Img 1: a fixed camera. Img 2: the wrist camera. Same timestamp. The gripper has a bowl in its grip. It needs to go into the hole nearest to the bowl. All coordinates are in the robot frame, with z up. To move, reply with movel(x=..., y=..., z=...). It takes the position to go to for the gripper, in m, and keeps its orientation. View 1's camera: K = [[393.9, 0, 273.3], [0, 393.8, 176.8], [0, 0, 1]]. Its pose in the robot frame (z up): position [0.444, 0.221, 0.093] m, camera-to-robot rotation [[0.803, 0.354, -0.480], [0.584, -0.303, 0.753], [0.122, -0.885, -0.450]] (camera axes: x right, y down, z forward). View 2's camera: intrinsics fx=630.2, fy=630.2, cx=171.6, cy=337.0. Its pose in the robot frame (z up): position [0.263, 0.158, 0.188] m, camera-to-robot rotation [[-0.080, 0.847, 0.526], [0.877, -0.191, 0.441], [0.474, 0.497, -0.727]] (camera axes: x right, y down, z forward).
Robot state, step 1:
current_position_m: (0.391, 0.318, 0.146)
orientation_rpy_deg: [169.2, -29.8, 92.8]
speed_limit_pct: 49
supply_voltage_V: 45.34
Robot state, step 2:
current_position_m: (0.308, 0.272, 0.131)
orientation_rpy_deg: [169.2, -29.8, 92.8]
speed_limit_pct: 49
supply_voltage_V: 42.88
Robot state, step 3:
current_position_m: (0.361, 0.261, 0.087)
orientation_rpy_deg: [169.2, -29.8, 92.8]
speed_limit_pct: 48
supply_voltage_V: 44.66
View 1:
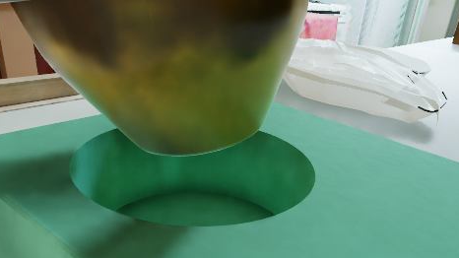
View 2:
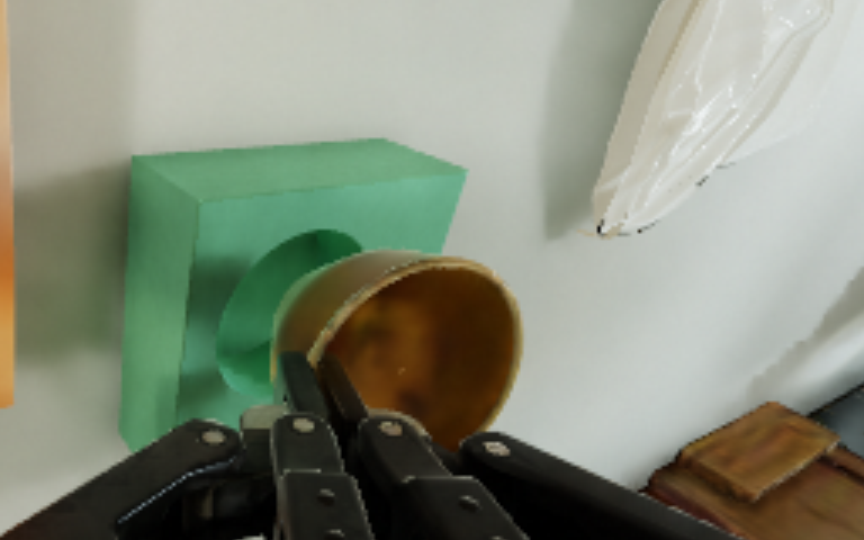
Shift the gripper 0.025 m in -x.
movel(x=0.336, y=0.261, z=0.087)
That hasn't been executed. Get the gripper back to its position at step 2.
movel(x=0.308, y=0.272, z=0.131)
